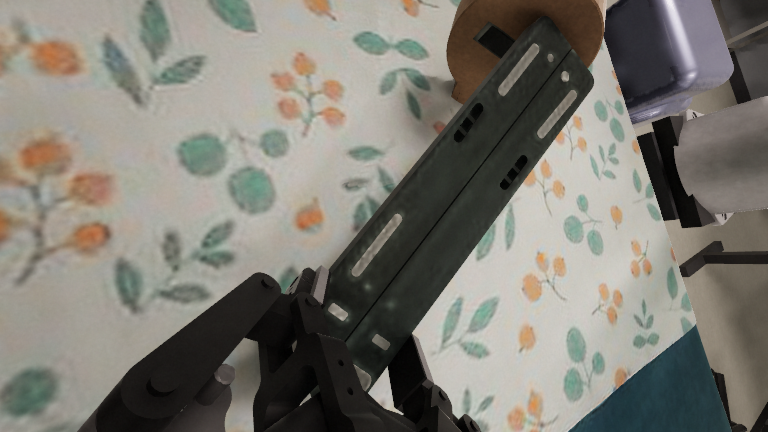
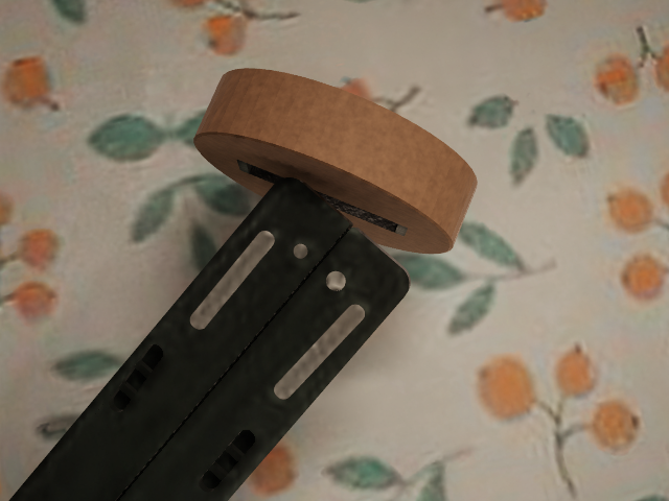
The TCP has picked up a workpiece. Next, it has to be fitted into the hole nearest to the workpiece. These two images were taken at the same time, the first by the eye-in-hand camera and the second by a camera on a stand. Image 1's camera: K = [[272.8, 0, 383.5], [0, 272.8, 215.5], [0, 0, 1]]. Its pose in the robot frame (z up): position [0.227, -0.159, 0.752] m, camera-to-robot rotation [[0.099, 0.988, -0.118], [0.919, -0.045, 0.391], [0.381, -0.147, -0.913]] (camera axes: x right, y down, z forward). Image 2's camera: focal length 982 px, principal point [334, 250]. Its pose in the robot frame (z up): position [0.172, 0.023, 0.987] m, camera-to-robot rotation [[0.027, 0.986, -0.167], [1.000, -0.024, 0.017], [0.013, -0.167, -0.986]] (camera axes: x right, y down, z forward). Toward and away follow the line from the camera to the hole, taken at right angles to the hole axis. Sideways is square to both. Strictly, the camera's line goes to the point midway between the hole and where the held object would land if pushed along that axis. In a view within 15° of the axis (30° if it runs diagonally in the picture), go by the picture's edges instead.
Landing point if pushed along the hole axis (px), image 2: [364, 198]
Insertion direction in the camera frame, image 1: [0.28, -0.92, 0.27]
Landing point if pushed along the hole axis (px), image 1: [564, 41]
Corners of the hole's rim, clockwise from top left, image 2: [246, 163], [398, 224], [394, 232], [249, 173]
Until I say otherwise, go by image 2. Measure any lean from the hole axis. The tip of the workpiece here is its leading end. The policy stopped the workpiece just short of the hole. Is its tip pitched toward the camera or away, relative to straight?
Its tip is pitched toward the camera.
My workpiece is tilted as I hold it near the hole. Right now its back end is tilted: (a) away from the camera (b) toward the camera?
a
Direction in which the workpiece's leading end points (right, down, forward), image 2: [0.64, -0.76, -0.09]
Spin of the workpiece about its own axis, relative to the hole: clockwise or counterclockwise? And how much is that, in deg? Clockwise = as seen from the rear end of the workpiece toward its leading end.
Counterclockwise, 1 degree
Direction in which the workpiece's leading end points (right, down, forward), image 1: [0.62, -0.77, 0.14]
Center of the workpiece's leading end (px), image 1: [563, 52]
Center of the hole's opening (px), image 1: [515, 55]
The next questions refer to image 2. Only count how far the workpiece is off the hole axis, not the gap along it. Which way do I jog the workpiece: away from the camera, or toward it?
away
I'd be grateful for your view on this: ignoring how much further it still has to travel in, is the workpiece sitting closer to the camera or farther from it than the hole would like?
closer
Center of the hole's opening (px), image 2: [321, 198]
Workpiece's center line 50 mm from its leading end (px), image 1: [523, 104]
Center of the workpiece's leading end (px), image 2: [353, 224]
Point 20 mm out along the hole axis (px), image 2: [301, 245]
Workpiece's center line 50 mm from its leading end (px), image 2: [264, 329]
